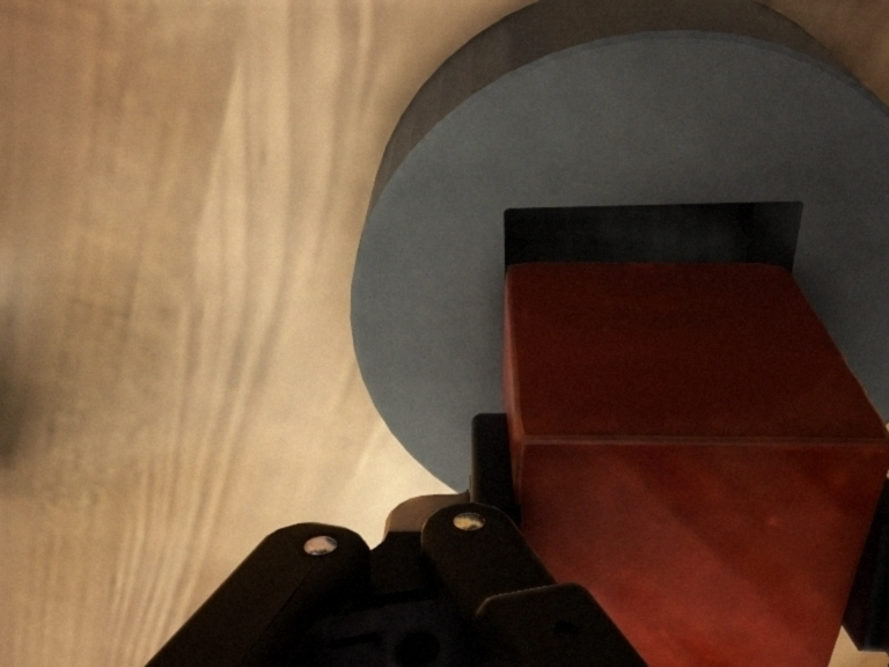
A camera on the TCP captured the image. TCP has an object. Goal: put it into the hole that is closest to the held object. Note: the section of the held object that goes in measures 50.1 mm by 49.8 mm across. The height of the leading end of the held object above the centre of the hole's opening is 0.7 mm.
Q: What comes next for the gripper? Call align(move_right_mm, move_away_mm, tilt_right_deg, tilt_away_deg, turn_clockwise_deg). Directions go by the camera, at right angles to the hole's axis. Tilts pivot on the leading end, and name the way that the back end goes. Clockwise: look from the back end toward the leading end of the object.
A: align(3.9, -9.4, -1, 1, -2)
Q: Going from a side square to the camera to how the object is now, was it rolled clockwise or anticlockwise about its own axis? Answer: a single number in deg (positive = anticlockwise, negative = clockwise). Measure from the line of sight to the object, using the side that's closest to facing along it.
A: -16.3
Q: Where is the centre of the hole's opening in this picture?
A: [643, 329]
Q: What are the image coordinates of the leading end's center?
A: [632, 376]
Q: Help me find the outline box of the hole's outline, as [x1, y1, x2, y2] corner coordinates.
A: [503, 199, 805, 438]
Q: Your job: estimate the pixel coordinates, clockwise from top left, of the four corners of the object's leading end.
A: [505, 260], [787, 260], [743, 477], [500, 475]
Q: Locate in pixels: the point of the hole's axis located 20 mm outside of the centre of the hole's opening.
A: [659, 395]
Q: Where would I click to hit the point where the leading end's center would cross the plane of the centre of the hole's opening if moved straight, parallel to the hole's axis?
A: [632, 374]
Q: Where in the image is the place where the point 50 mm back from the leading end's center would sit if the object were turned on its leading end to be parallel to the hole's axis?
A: [677, 577]
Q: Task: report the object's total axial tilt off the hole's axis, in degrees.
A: 1.4°
